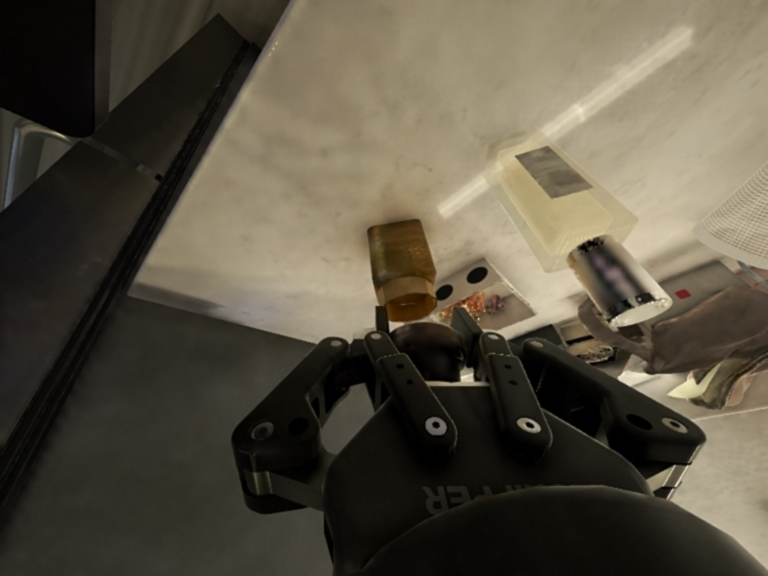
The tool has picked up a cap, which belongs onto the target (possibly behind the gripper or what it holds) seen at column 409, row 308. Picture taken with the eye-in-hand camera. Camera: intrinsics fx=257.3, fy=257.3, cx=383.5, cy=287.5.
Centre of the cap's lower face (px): (422, 342)
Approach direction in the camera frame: [-0.14, -0.81, 0.57]
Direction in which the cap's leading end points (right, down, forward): [0.04, -0.69, 0.72]
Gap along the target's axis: 27 mm
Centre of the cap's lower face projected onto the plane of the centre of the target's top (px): (413, 303)
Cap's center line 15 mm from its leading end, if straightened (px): (428, 367)
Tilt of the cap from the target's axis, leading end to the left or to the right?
Right
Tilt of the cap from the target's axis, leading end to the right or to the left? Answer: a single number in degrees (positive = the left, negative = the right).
-8
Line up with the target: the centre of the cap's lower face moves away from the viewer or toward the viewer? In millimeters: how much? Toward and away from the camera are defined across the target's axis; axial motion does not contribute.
5 mm away
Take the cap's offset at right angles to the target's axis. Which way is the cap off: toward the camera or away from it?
Toward the camera, 5 mm.
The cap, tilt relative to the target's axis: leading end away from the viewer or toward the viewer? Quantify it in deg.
13° away
